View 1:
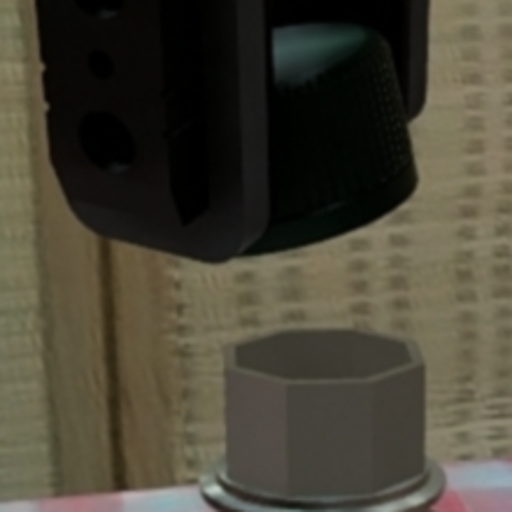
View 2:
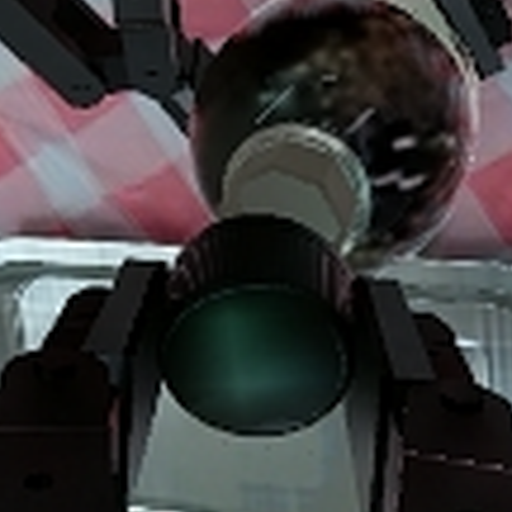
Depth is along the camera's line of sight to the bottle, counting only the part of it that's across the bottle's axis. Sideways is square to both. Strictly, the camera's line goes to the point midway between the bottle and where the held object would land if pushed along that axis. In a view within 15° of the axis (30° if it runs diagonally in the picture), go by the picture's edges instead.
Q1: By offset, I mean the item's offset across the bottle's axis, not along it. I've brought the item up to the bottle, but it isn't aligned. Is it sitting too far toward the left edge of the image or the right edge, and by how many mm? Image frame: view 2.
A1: The right edge, 1.7 mm
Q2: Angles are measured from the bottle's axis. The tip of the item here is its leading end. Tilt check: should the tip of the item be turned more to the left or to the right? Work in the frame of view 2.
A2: right
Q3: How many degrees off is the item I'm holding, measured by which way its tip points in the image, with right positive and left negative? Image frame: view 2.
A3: -14°
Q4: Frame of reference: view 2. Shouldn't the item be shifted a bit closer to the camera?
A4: Yes
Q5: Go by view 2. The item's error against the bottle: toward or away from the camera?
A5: Away
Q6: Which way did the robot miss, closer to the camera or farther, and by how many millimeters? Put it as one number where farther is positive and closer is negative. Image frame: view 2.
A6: +3.1 mm
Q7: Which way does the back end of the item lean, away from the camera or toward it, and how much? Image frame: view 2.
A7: Away from the camera, 4 degrees.
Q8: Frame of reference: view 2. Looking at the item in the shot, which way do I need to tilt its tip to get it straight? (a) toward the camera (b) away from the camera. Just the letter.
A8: b
